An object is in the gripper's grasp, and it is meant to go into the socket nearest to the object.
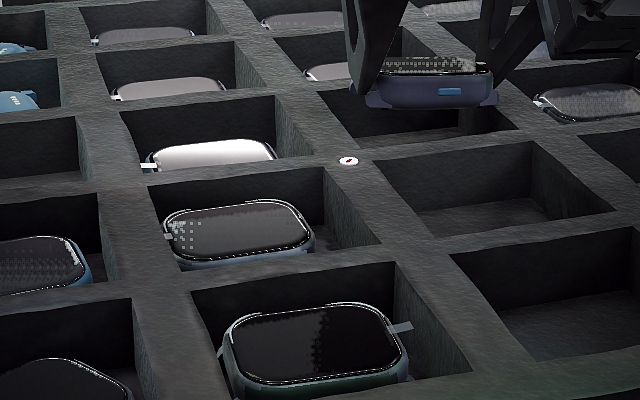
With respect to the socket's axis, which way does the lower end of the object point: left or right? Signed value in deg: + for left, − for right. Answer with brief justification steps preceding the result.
Lower end at (422,103)
10 mm back along its center line: (423,76)
If it were straight, that would be at (423,77)
The difference has a component of 0.5 px right
At about 2.82 px/mm, that's 0.5 / 2.82 = 0.2 mm
Its upper end leans asin(0.2 / 10) = 1° that way, so its lower end points left
Final answer: 1
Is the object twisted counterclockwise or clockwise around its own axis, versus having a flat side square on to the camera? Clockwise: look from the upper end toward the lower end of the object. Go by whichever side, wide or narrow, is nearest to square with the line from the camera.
counterclockwise
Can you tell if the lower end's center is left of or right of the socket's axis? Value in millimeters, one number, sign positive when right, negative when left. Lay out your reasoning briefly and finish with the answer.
Lower end at (422,103), socket at (413,110)
Gap along the axis ≈ 2.7 mm
Pushed straight in, it lands at (422,110)
Its miss has a component of 8.6 px right
Scale that way ≈ 2.79 px/mm
Offset = 8.6 / 2.79 = 3.1 mm
Final answer: 3.1
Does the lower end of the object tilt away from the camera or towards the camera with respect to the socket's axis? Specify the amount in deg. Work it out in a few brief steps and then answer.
Lower end at (422,103)
10 mm back along its center line: (423,76)
If it were straight, that would be at (423,77)
The difference has a component of 1.6 px away from the camera
At about 0.95 px/mm, that's 1.6 / 0.95 = 1.7 mm
Its upper end leans asin(1.7 / 10) = 10° that way, so its lower end points towards the camera
Final answer: towards, 10°
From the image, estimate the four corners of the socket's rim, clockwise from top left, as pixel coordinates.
(314,90), (460,75), (522,131), (359,150)
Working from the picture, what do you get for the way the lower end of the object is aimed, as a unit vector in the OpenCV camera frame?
[-0.02, 0.96, 0.27]
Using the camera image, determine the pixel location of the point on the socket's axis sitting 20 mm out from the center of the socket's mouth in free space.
(414,57)
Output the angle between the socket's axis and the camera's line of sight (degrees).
69°
